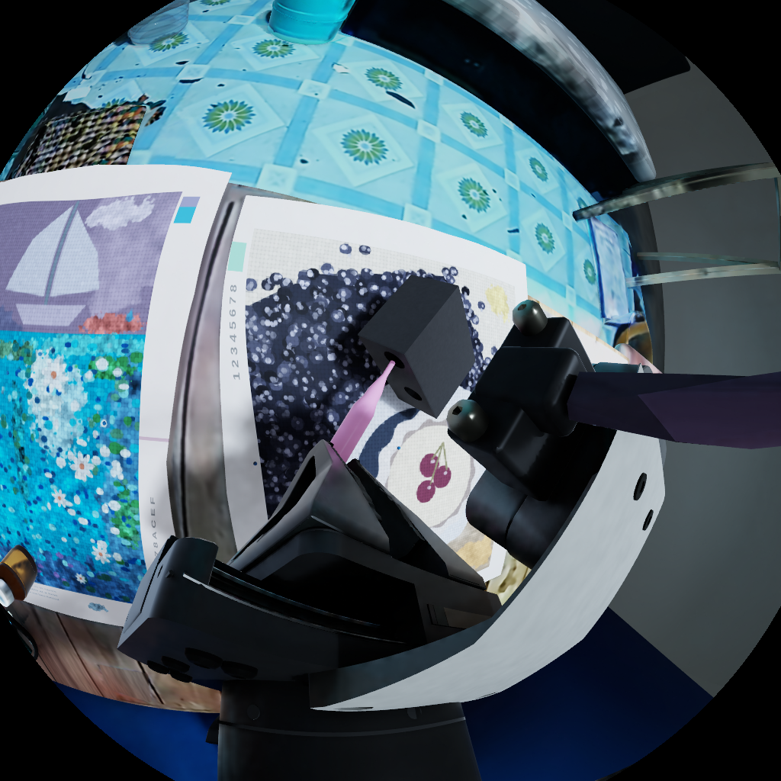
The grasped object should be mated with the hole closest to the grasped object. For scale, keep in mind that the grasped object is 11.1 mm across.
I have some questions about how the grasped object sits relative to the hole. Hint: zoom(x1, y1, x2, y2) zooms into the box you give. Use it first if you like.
zoom(330, 320, 430, 420)
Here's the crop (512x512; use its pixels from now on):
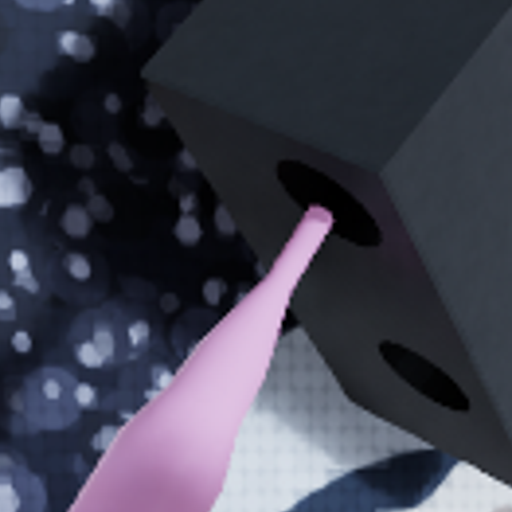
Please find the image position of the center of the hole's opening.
(328, 204)
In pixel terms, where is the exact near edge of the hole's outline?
(342, 186)
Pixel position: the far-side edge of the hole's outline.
(315, 220)
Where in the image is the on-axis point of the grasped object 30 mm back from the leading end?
(170, 462)
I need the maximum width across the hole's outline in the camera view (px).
131 px
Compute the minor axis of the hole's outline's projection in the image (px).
43 px
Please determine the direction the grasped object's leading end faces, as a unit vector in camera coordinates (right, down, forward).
[0.47, -0.80, 0.37]
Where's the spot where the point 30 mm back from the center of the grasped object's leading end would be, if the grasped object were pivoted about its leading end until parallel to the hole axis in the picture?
(136, 449)
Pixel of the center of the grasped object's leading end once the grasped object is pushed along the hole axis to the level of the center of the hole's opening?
(329, 205)
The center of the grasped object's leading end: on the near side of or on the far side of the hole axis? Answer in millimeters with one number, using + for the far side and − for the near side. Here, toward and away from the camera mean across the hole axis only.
0.0
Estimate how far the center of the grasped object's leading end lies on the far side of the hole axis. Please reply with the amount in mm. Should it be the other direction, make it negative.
0.0
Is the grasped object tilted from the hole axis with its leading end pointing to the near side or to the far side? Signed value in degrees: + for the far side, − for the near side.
8
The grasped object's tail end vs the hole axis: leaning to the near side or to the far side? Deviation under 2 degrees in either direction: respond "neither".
Near side
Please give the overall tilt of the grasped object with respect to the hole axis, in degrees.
10 degrees
